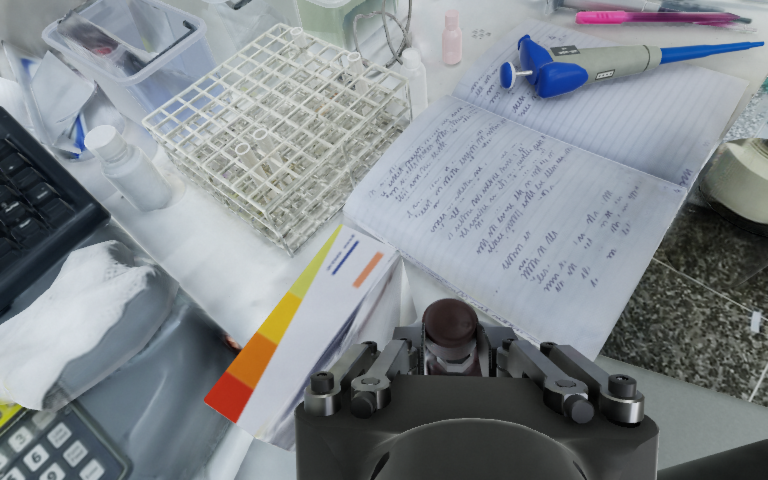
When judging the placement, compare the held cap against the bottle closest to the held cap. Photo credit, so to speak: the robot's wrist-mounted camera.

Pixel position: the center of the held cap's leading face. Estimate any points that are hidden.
(450, 335)
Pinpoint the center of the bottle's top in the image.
(455, 348)
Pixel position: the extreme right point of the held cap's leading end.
(477, 336)
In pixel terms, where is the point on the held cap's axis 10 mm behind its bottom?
(450, 325)
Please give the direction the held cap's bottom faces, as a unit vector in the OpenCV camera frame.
[0.10, 0.63, 0.77]
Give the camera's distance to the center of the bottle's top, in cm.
27.1 cm
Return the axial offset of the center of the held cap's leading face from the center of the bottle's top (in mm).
32.9
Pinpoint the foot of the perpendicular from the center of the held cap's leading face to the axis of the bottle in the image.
(455, 326)
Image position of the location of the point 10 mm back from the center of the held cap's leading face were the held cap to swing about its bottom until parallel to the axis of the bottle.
(450, 328)
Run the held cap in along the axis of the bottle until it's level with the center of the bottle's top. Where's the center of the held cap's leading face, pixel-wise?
(450, 356)
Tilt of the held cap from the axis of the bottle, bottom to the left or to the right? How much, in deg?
1° left
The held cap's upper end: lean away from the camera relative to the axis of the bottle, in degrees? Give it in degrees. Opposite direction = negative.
7
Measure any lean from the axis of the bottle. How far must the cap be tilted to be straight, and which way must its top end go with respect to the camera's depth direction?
7 degrees, top end toward the camera
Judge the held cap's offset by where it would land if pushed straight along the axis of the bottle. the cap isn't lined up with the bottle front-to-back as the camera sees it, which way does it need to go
back, away from the camera
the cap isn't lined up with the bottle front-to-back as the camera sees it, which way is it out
forward, toward the camera
